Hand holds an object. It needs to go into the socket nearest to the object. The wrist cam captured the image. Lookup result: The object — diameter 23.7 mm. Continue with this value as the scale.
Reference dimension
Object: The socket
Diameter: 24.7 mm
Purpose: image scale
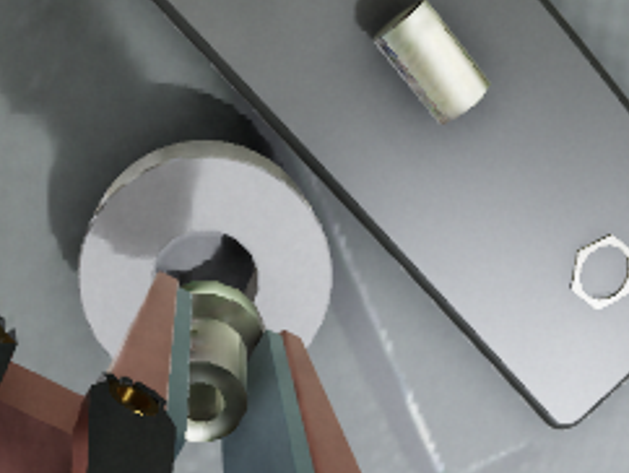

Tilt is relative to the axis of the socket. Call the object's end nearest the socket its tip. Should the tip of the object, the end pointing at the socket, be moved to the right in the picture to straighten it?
No

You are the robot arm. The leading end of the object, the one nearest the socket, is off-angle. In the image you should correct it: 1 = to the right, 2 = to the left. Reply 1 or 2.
2

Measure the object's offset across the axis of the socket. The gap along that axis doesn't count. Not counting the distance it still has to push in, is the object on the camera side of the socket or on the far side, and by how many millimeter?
On the far side, 1.5 mm.

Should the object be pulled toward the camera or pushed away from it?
pulled

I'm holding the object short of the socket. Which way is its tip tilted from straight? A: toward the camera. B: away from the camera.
A
